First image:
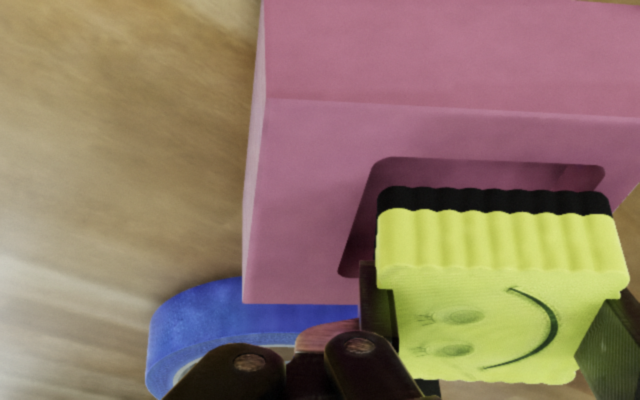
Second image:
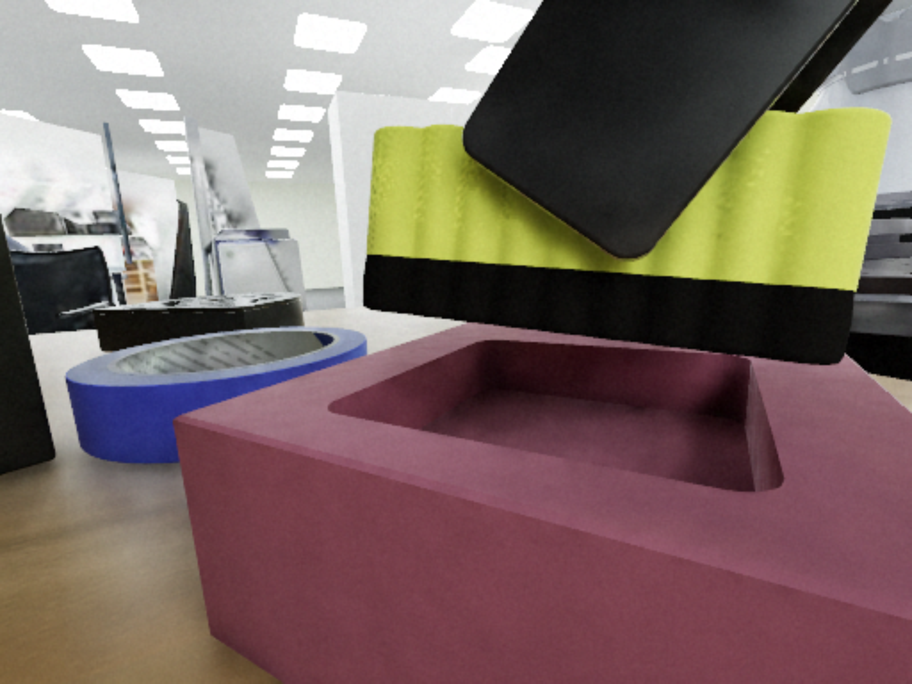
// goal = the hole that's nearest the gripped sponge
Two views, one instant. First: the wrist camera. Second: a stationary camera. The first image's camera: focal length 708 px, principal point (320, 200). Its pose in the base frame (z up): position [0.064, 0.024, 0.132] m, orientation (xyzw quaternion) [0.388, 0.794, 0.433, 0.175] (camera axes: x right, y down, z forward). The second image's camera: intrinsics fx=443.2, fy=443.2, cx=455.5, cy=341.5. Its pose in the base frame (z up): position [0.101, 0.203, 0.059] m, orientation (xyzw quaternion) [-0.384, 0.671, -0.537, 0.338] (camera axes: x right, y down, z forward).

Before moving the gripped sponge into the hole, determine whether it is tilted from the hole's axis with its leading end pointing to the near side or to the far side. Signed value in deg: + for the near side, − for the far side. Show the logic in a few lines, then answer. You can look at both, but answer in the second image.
If it were straight, the gripped sponge would be seen about 81° from end-on
It's seen about 87° from end-on
Its tail end leans 87 - 81 = 6° to the far side, so its leading end points to the near side
So: +6
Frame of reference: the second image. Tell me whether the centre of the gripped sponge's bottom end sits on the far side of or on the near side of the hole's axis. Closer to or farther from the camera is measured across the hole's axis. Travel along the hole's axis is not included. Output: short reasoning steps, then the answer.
The second image: leading end at (579, 321), hole at (560, 379)
The first image: leading end at (476, 255), hole at (459, 227)
Let g be the gap along the axis, d the offset away from the second image's camera, and s the offset to the right in the second image
s ≈ 2.9 mm
In the second image it looks 9.0 mm out along the axis: 0.96 g + 0.28 d - 0.01 s = 9.0
In the first image it looks 2.7 mm across the axis (right is positive): -0.99 d + 0.13 s = 2.7
Solving: g = 10.1 mm, d = -2.3 mm
So: near side
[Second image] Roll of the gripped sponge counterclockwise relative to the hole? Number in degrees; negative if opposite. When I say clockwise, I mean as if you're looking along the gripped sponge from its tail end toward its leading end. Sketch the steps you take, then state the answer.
Across its leading end, its midline runs from (431, 305) to (769, 343)
Matched to the hole, that would run from (441, 304) to (776, 345)
So it's rolled about 9° counterclockwise
So: +9
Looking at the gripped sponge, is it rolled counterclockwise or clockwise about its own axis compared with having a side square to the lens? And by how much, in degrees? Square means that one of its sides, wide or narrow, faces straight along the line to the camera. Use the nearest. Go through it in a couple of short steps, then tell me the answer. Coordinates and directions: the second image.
Across its leading end, its midline runs from (431, 305) to (769, 343)
Square to the camera, that would run from (426, 305) to (764, 341)
So it's rolled about 5° clockwise
So: 5° clockwise
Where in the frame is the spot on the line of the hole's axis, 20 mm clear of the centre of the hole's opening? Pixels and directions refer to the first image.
(473, 298)
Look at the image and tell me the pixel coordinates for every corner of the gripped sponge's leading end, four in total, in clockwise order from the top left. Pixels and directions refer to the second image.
(347, 308), (476, 303), (729, 330), (862, 372)
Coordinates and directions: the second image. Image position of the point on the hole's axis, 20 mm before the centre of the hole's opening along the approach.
(560, 257)
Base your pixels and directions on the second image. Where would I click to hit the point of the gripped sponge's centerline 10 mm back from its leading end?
(587, 256)
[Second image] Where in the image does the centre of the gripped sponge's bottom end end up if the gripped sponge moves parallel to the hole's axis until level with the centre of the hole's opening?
(578, 383)
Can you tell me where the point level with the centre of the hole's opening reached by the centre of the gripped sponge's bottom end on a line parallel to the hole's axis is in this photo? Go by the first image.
(469, 220)
